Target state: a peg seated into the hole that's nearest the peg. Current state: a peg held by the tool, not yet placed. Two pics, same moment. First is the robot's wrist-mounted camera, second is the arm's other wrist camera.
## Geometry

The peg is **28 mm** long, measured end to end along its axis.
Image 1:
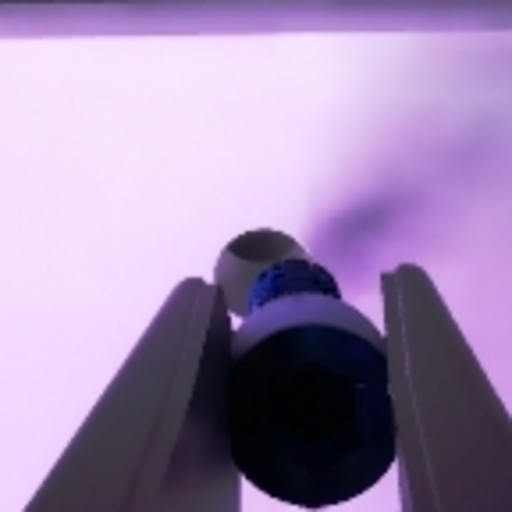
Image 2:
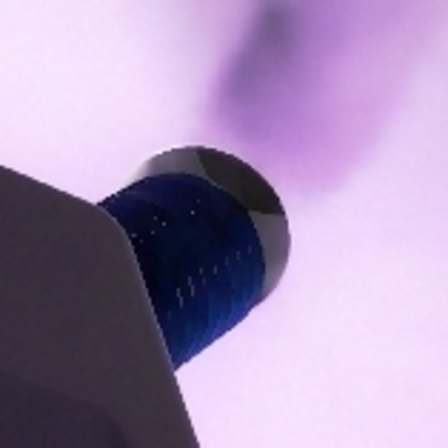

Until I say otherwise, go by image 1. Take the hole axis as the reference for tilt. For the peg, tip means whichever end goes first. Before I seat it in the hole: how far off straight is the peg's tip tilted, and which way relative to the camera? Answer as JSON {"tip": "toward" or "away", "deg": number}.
{"tip": "away", "deg": 9.6}
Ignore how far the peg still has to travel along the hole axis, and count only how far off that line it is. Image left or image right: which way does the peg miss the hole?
Image right
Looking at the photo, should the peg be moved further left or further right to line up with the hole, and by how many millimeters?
Further left, 2.5 mm
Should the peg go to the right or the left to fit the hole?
It should go to the left.
